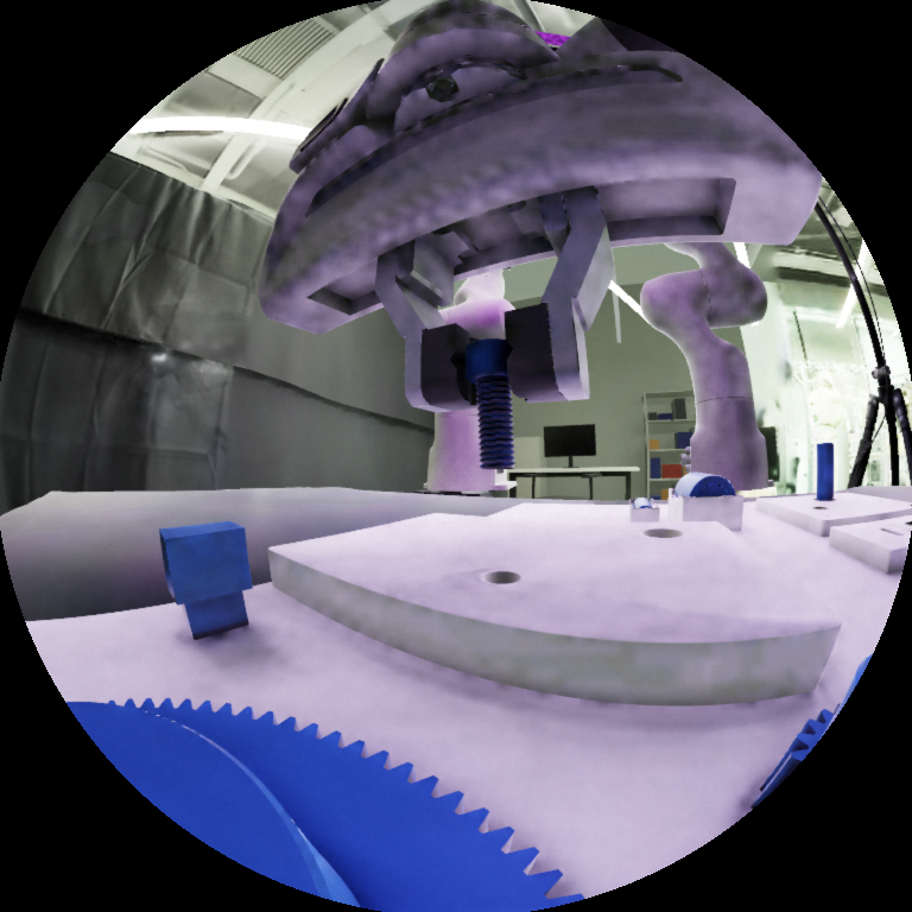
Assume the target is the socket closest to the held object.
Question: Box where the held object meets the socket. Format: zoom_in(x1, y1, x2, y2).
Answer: zoom_in(360, 260, 750, 650)
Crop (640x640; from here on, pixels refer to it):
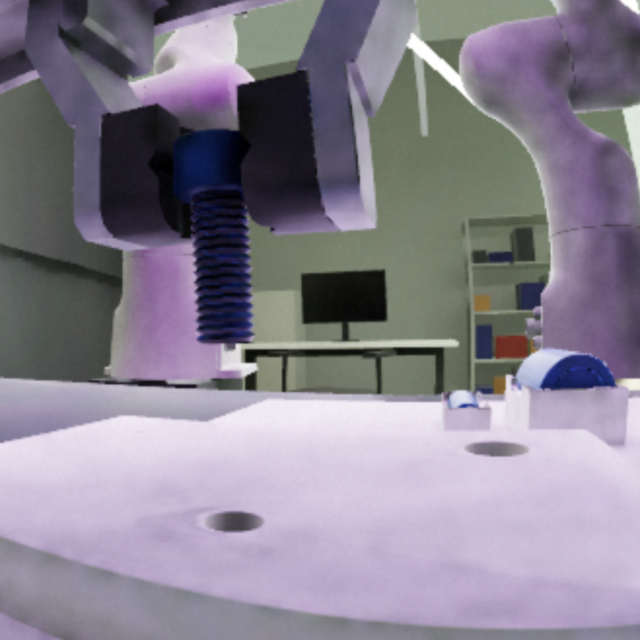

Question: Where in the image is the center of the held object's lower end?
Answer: (225, 343)

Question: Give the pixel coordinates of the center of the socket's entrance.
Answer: (233, 520)

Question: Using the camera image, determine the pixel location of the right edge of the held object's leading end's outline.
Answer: (255, 342)

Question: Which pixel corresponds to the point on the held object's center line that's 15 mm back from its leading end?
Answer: (222, 233)

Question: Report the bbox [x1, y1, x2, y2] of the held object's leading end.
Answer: [195, 342, 254, 344]

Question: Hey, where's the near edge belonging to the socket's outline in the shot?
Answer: (233, 531)

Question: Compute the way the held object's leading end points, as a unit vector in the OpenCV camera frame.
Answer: [0.01, 1.00, -0.01]

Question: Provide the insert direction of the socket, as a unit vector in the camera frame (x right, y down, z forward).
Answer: [0.01, 1.00, -0.03]

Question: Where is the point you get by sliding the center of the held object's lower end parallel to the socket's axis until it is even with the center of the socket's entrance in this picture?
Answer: (224, 530)

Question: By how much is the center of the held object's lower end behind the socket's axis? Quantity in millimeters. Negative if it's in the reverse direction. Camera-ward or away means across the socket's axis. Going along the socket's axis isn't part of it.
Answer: -4

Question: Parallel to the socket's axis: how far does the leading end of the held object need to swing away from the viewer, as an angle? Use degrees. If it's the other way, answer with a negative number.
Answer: -1

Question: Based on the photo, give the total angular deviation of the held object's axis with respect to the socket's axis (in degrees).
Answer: 1

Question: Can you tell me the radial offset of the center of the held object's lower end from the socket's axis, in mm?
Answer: 4
